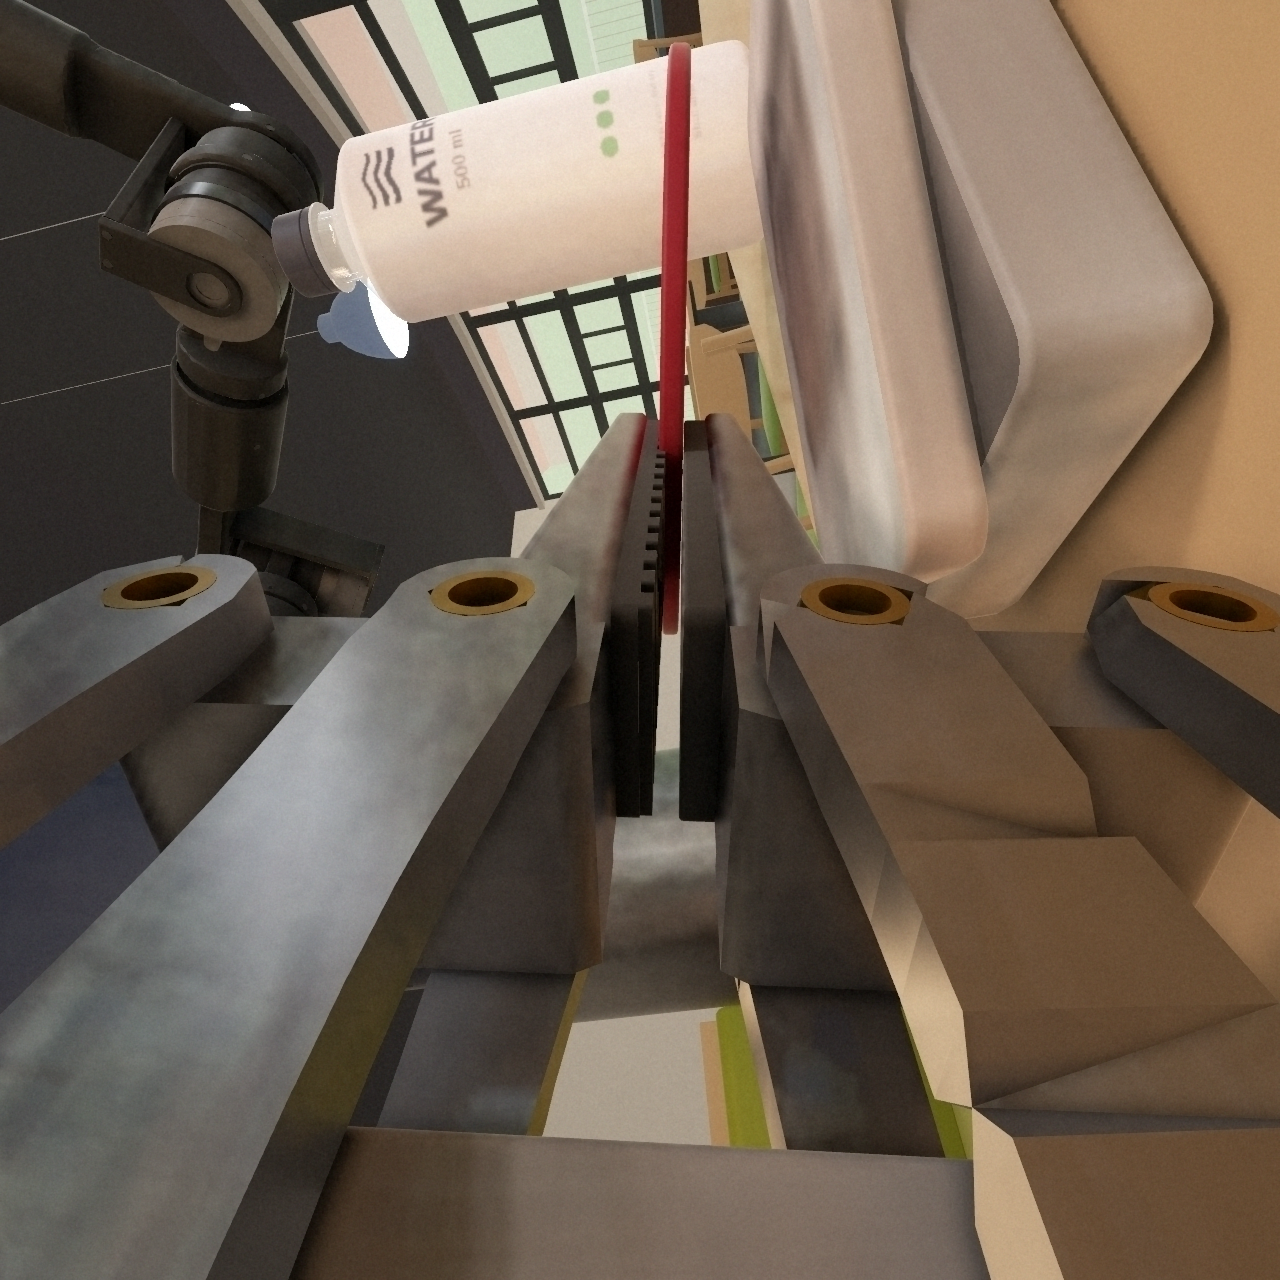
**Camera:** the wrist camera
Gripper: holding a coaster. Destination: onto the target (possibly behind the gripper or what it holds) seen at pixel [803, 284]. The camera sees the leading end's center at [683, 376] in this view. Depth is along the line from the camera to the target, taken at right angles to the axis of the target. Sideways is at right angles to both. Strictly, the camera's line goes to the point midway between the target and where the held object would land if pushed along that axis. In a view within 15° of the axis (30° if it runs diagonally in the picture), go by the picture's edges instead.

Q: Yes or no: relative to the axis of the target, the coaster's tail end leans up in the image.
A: Yes
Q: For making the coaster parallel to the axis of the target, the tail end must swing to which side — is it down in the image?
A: Yes
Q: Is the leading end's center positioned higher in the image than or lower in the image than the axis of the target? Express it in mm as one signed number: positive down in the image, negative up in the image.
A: 9.7
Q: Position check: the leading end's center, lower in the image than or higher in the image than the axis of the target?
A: Lower
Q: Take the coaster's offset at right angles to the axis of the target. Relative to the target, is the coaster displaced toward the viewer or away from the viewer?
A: Away from the viewer
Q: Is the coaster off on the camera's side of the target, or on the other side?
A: the other side
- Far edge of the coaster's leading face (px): [682, 369]
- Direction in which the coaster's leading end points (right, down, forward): [1.00, 0.02, -0.05]
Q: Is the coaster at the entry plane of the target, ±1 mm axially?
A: No
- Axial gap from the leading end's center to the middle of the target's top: 19.1 mm
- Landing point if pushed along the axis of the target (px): [790, 354]
